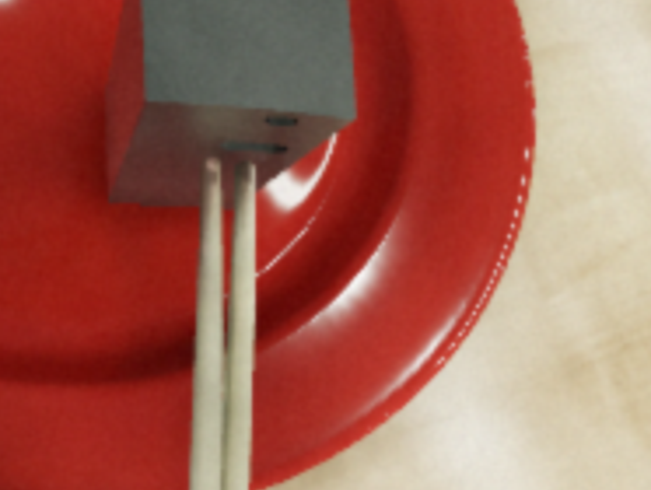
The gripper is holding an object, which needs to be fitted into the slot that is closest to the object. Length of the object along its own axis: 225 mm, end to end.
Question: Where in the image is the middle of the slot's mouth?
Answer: [254, 147]
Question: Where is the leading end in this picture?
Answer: [227, 160]
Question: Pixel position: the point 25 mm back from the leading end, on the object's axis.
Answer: [226, 281]
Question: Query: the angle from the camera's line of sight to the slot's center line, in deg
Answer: 75.2
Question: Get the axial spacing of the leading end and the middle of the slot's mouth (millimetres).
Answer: 3.0
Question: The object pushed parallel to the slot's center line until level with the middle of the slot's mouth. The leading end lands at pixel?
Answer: [227, 146]
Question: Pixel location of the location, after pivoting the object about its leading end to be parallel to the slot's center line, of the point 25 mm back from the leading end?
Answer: [229, 284]
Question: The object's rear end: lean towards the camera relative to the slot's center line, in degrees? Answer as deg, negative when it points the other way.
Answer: +8.8
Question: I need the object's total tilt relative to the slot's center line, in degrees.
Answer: 8.9
